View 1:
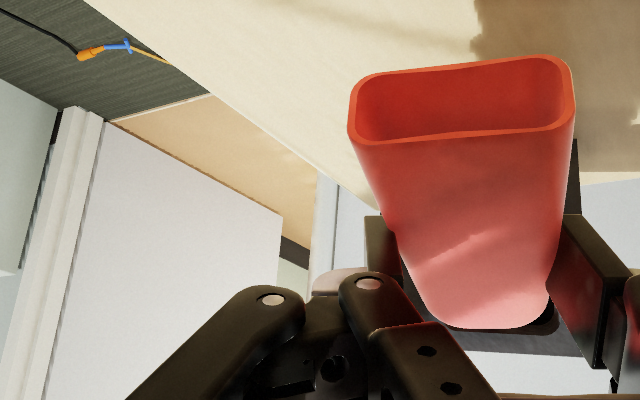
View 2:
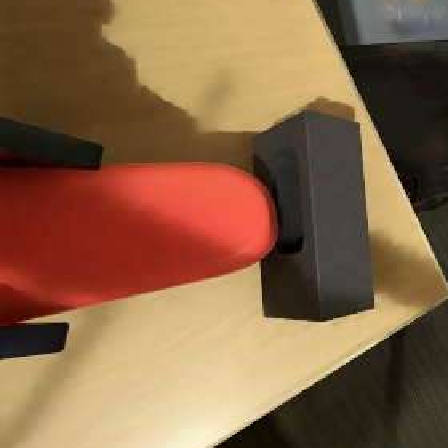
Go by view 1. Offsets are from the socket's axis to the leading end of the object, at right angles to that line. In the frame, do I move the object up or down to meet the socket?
up
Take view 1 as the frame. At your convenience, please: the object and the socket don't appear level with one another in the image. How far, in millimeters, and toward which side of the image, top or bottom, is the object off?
Toward the bottom, 1 mm
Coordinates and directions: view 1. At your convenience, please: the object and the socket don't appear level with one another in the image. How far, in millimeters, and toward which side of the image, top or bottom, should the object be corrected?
Toward the top, 1 mm
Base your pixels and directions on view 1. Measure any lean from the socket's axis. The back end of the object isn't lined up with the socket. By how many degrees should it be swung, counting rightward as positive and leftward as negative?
+5.6°
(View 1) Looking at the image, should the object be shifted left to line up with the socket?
No
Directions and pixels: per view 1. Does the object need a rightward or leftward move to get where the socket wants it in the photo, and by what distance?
Rightward, 4 mm
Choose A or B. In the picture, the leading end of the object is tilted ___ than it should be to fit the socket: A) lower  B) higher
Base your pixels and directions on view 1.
A
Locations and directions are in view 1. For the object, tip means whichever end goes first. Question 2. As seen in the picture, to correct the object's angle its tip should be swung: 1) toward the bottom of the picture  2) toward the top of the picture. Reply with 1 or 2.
2
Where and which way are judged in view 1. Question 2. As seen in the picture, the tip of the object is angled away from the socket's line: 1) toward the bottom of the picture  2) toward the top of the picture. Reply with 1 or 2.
1
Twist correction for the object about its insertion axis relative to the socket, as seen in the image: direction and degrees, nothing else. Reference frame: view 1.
clockwise 2.9°
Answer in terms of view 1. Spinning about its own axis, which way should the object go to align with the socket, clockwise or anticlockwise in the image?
It should go clockwise.
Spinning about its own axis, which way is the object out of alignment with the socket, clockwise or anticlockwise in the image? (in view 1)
It's out anticlockwise.
